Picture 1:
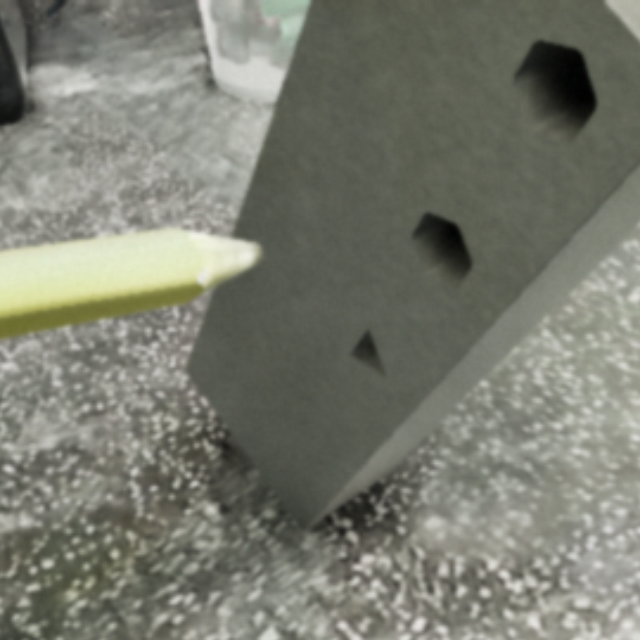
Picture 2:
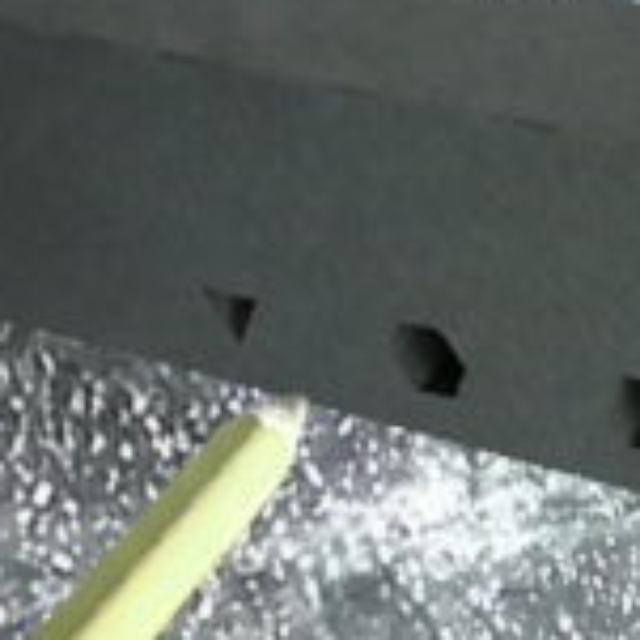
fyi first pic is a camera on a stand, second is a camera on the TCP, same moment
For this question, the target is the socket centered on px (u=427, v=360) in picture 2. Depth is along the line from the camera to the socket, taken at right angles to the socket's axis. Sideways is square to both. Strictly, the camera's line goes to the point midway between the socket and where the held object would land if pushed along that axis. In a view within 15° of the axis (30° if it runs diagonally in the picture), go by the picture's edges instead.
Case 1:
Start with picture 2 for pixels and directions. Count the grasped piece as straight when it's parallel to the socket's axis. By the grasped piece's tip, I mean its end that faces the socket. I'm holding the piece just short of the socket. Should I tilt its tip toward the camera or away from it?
Toward the camera.
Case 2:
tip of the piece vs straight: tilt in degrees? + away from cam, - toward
+15.4°
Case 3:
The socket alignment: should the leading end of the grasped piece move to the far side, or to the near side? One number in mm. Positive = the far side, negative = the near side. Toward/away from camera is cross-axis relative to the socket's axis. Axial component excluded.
8
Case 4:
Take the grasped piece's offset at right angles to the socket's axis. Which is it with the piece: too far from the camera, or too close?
Too close to the camera, 8 mm.
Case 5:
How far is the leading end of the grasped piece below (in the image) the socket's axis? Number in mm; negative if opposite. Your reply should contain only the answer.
-7
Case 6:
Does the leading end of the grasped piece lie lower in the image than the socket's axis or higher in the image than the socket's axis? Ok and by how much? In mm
7 mm higher
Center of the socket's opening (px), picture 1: [441, 251]
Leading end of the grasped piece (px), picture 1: [258, 252]
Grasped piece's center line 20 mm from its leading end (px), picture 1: [109, 277]
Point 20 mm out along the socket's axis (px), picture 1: [323, 316]
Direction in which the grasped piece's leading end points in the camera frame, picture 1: [0.77, -0.27, 0.58]
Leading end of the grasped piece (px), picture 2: [298, 399]
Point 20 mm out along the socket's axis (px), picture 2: [323, 465]
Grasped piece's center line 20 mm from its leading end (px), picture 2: [213, 498]
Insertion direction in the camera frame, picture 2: [0.51, -0.55, 0.66]
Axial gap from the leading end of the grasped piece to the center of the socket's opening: 22 mm
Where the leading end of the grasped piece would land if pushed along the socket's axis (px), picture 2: [418, 282]
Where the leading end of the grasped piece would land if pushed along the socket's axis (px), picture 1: [394, 185]
